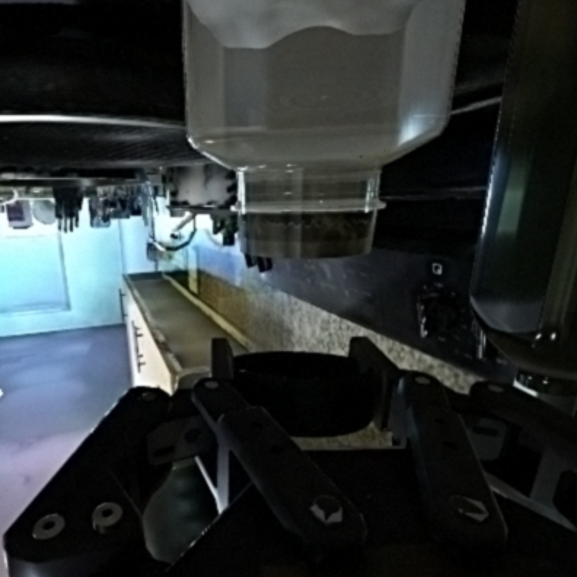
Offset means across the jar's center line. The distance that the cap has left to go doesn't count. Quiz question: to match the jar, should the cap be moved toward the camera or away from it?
Away from it

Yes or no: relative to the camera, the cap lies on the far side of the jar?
No

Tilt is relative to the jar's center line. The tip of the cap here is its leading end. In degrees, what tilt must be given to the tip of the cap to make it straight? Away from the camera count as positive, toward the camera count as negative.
-12°
